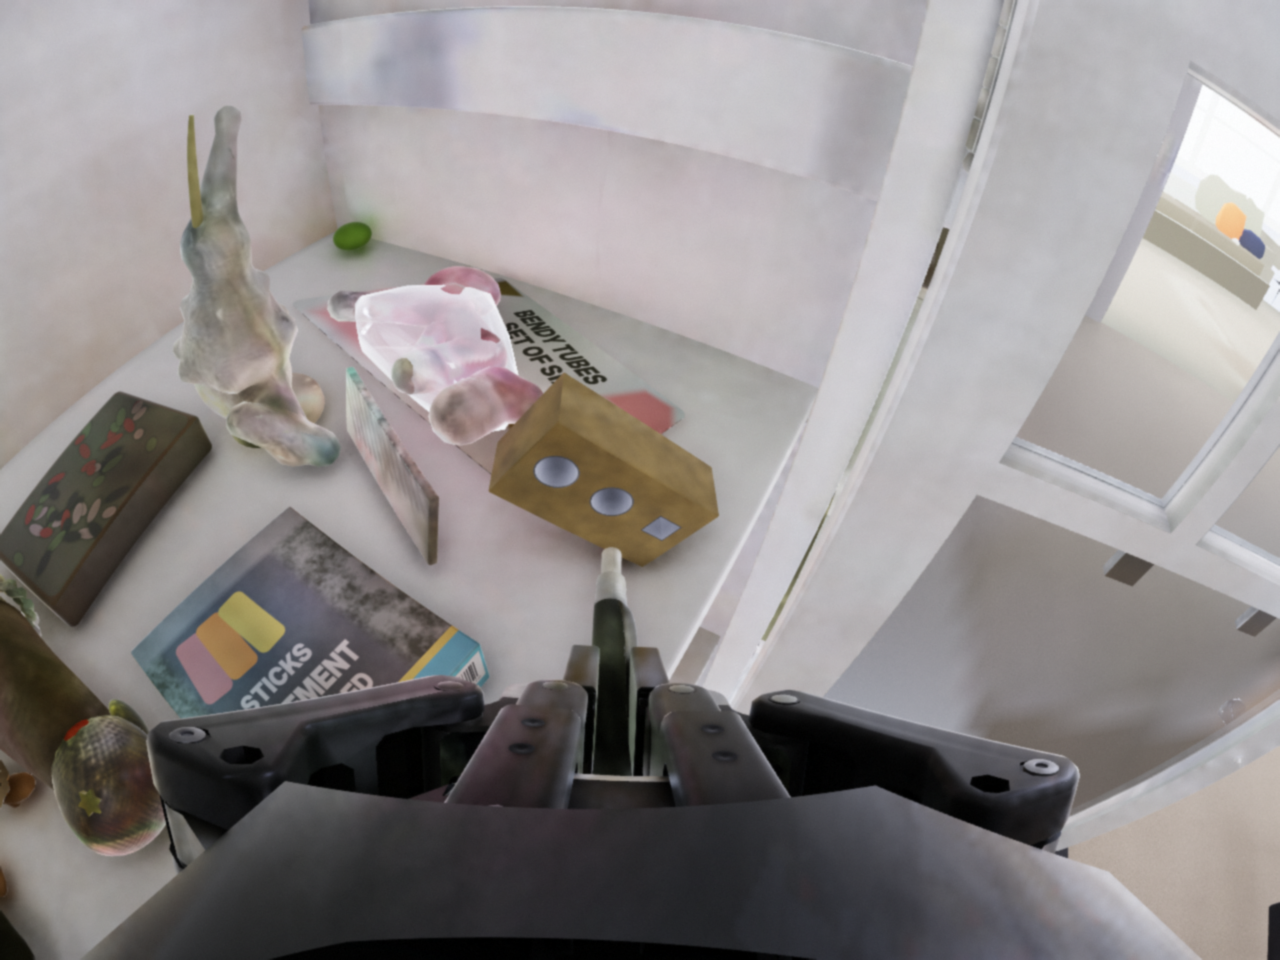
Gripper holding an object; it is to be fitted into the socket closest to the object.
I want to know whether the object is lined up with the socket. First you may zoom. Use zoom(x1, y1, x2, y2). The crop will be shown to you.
zoom(540, 450, 720, 630)
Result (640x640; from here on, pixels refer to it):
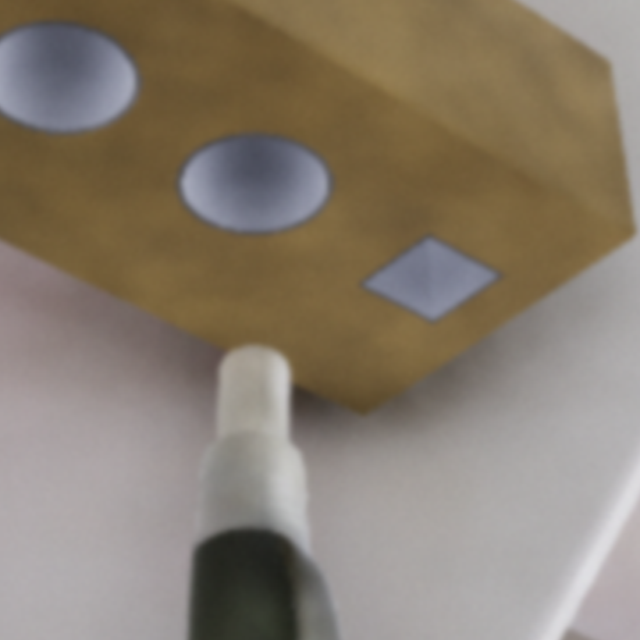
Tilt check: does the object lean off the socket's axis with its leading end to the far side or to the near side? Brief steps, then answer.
If it were straight, the object would be seen about 54° from end-on
It's seen about 47° from end-on
Its tail end leans 54 - 47 = 7° to the near side, so its leading end points to the far side
Answer: Far side
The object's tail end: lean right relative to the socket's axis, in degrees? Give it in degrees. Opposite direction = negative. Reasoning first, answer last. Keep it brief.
Leading end at [254, 367]
20 mm back along its center line: [253, 544]
If it were straight, that would be at [255, 563]
The difference has a component of 1.1 px left
At about 12.19 px/mm, that's 1.1 / 12.19 = 0.1 mm
Its tail end leans asin(0.1 / 20) = 0° that way
Answer: 0
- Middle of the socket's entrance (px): [254, 185]
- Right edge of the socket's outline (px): [327, 185]
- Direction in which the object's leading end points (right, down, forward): [-0.03, -0.64, 0.77]
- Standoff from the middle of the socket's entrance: 20.8 mm
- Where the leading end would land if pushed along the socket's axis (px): [254, 187]
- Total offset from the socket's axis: 0.3 mm
